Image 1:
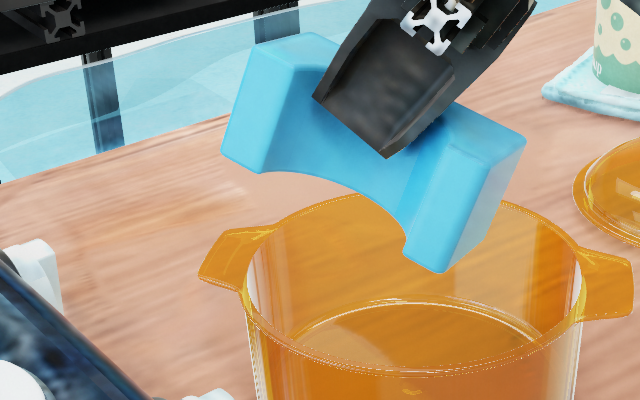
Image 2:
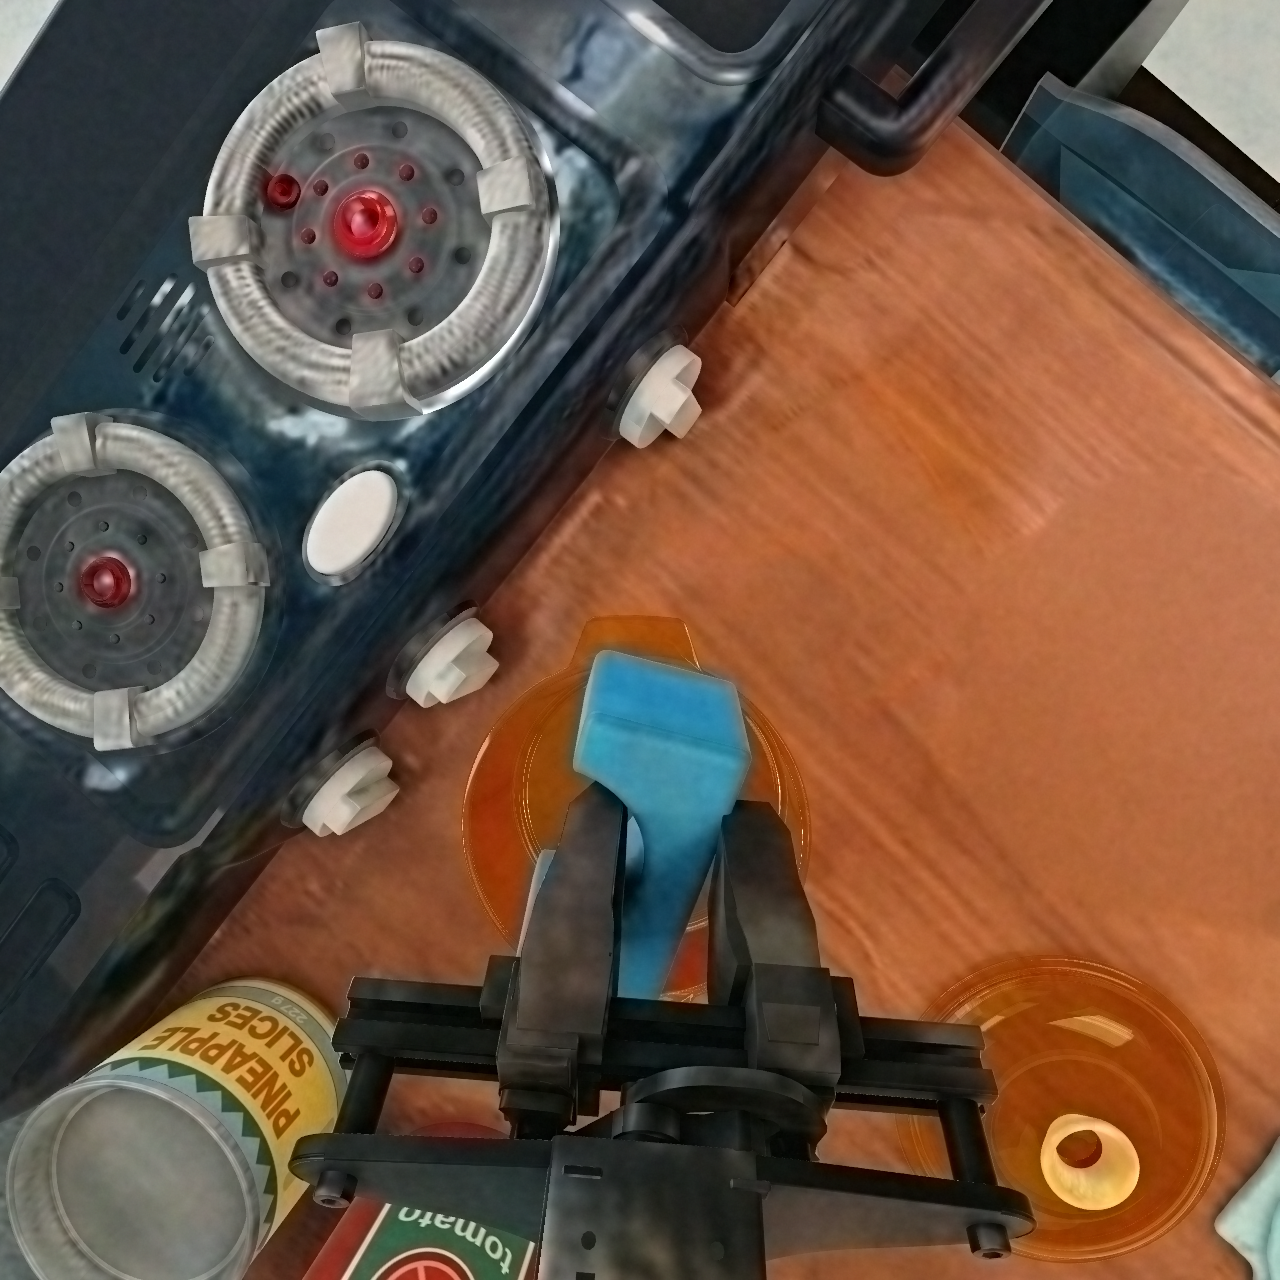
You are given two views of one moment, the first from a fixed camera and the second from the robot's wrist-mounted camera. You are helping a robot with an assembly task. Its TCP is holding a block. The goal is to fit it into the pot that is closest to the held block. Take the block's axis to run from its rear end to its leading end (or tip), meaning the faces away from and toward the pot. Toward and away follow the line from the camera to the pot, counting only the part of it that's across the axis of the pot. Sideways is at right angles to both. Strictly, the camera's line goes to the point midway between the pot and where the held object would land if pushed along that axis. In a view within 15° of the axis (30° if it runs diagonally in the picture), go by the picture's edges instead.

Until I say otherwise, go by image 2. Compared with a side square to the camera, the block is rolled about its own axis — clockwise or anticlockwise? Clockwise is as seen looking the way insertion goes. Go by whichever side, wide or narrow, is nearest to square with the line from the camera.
Clockwise

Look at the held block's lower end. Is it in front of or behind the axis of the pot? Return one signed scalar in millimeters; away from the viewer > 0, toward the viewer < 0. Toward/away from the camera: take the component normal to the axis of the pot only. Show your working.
Image 2: leading end at (629, 788), pot at (631, 832)
Image 1: leading end at (351, 197), pot at (411, 266)
Let g be the gap along the axis, d the offset away from image 2's camera, and s the offset to the right in image 2
s ≈ -5.3 mm
In image 2 it looks -8.4 mm out along the axis: 0.3 g + 0.95 d + 0.04 s = -8.4
In image 1 it looks 17.4 mm out along the axis: 0.86 g - 0.3 d + 0.42 s = 17.4
Solving: g = 17.8 mm, d = -14.3 mm
Answer: -14.3

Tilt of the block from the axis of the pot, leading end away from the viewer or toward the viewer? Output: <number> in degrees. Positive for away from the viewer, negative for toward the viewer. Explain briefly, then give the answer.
Leading end at (629, 788)
10 mm back along its center line: (628, 814)
If it were straight, that would be at (622, 798)
The difference has a component of 11.8 px away from the viewer
At about 4.55 px/mm, that's 11.8 / 4.55 = 2.6 mm
Its rear end leans asin(2.6 / 10) = 15° that way, so its leading end points toward the viewer
Answer: -15

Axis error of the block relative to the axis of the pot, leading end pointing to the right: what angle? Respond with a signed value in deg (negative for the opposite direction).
-14

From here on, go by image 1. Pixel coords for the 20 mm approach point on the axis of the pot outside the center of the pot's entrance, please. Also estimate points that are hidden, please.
(411, 196)

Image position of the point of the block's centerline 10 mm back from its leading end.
(364, 162)

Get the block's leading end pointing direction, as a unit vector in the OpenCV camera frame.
[-0.31, 0.85, 0.42]

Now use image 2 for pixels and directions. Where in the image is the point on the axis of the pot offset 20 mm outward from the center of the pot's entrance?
(619, 856)

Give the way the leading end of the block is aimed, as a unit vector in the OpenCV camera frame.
[0.01, -0.38, 0.92]

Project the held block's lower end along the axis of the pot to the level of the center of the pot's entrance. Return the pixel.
(639, 772)

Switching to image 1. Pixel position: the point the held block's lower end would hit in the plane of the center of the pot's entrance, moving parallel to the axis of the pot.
(354, 258)
